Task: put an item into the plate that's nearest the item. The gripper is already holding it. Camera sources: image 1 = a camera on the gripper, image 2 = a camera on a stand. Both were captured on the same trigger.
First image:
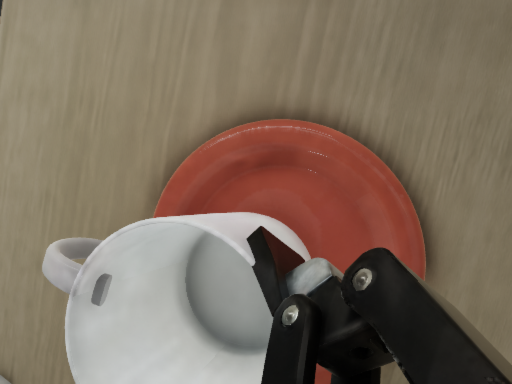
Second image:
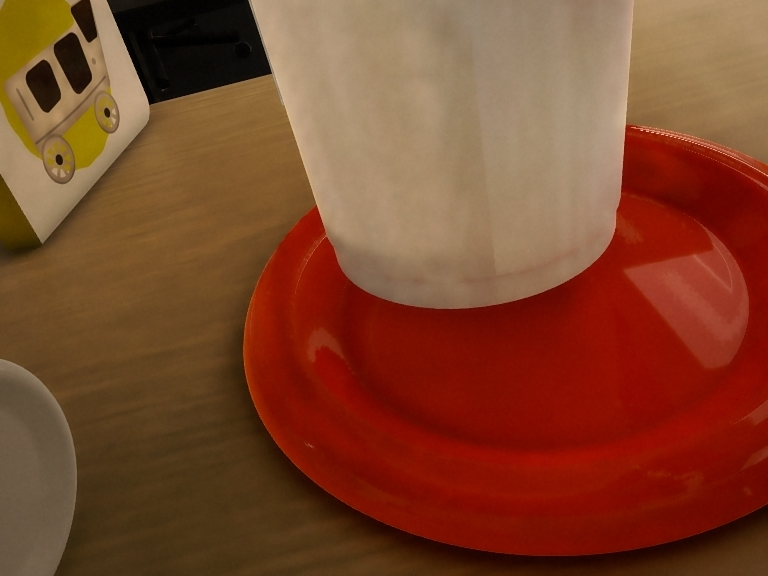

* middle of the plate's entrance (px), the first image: (276, 262)
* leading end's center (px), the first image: (249, 280)
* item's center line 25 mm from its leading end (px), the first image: (233, 292)
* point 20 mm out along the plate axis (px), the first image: (269, 272)
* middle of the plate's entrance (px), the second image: (530, 259)
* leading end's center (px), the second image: (471, 227)
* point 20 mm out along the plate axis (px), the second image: (524, 184)
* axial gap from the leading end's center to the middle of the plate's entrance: 5.3 mm
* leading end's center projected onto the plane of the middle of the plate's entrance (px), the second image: (473, 245)
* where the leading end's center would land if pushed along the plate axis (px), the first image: (251, 277)
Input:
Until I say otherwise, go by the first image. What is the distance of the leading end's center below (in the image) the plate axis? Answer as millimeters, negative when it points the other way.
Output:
8.0
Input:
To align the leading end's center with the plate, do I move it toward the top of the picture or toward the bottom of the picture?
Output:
up
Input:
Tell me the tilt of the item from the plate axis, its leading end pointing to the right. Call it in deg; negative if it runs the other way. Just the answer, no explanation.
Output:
4
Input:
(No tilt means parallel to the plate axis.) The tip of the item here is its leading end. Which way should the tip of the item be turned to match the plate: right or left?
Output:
Left
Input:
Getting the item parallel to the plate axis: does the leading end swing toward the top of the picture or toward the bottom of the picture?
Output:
up
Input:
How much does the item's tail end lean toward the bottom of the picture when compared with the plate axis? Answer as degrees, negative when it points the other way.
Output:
-2
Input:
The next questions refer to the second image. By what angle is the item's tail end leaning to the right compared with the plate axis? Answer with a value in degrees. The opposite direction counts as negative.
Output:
0
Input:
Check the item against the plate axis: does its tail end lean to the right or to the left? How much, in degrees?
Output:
0 degrees
